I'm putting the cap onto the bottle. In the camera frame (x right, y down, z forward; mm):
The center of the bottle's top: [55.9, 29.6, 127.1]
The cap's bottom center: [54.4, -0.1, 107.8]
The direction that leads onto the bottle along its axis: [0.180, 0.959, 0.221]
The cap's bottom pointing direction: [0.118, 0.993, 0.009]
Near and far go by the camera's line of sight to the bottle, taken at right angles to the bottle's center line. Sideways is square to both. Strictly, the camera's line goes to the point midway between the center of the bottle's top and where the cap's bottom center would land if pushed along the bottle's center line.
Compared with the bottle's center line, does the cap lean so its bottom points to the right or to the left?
right

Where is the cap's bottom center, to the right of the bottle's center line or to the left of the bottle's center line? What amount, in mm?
right, 8.9 mm

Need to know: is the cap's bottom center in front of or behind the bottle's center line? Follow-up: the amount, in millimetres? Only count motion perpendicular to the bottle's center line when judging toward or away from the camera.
in front, 9.4 mm

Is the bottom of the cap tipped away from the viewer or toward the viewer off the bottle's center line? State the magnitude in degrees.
toward, 13 degrees
